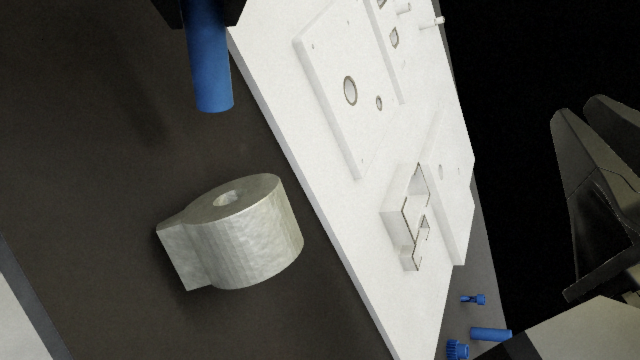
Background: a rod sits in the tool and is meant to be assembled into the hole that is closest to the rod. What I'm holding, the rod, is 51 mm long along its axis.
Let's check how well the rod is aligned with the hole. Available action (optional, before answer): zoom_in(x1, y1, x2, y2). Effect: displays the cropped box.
zoom_in(30, 0, 370, 340)
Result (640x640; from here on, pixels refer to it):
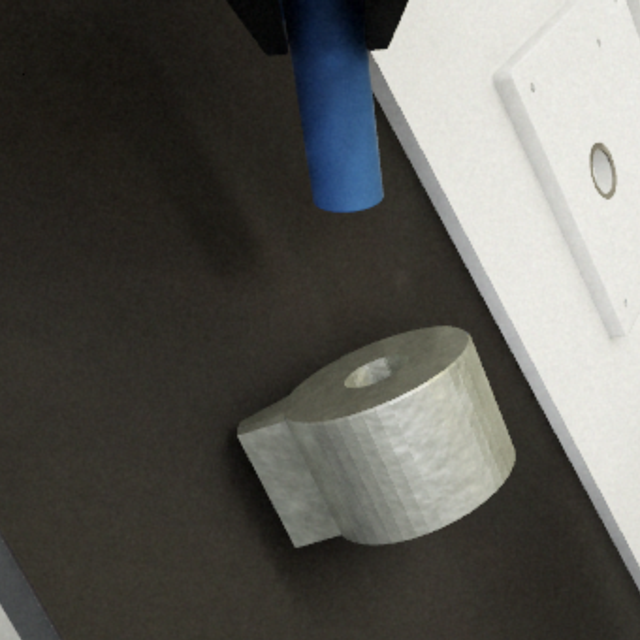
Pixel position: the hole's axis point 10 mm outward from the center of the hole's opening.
(359, 331)
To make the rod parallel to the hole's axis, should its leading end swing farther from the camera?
No
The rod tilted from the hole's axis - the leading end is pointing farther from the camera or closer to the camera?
Farther
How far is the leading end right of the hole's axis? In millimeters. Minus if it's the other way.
9
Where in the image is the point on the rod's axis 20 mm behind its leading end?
(336, 109)
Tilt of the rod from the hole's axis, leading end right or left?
Left
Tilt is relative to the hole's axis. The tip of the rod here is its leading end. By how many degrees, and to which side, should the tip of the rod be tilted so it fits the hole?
14° to the right
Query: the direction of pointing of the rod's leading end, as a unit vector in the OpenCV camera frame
[0.00, 0.85, 0.53]
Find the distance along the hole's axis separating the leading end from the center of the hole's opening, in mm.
37
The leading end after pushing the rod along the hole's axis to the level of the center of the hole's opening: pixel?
(413, 355)
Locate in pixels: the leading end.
(349, 203)
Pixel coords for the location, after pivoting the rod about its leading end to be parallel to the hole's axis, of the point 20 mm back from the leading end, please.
(310, 110)
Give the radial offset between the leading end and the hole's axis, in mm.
9
